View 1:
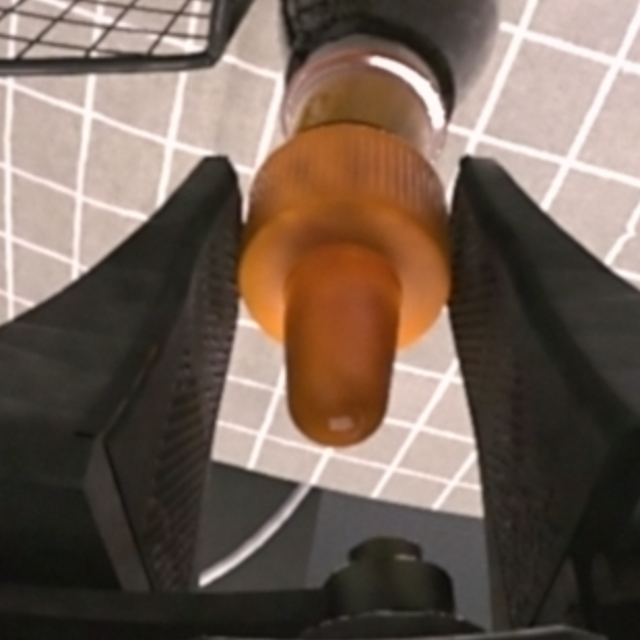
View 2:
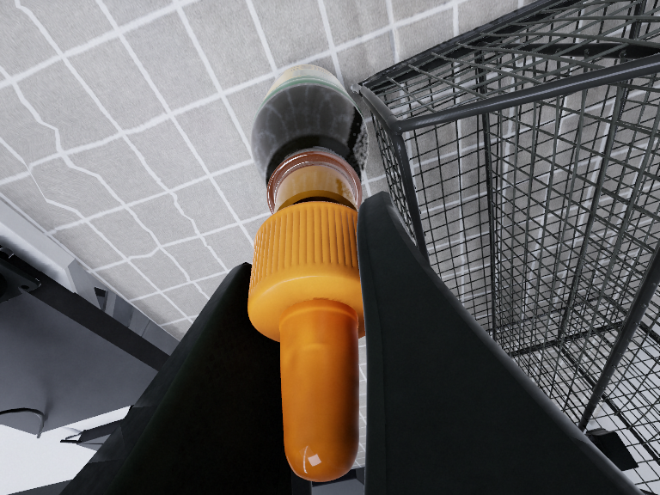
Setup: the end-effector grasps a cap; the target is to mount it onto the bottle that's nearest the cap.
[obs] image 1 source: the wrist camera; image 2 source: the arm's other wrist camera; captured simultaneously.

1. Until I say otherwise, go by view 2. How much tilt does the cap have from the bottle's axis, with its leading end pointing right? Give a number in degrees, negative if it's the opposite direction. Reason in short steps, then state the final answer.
Leading end at [317, 249]
30 mm back along its center line: [320, 367]
If it were straight, that would be at [324, 356]
The difference has a component of 4.6 px left
At about 5.58 px/mm, that's 4.6 / 5.58 = 0.8 mm
Its back end leans asin(0.8 / 30) = 2° that way, so its leading end points right
Answer: 2

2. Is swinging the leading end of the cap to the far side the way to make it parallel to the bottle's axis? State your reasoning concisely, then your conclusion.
Leading end at [317, 249]
30 mm back along its center line: [320, 367]
If it were straight, that would be at [324, 356]
The difference has a component of 12.8 px to the far side
At about 2.98 px/mm, that's 12.8 / 2.98 = 4.3 mm
Its back end leans asin(4.3 / 30) = 8° that way, so its leading end points to the near side
Answer: Yes

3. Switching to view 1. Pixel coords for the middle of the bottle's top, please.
[350, 182]

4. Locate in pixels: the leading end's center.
[347, 212]

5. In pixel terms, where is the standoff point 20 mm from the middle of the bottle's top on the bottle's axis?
[332, 262]

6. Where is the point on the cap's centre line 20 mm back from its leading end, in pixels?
[342, 290]

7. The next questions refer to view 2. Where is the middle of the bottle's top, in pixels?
[317, 230]

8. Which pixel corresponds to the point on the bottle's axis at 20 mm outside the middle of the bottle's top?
[321, 280]

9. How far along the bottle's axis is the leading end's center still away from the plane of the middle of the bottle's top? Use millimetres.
8.2 mm

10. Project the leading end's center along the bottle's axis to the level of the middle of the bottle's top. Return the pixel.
[316, 231]

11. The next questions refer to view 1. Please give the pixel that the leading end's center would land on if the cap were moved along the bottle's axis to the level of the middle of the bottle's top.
[353, 182]

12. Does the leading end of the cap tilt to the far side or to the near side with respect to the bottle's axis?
Far side

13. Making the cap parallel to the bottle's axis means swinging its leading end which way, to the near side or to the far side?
Near side
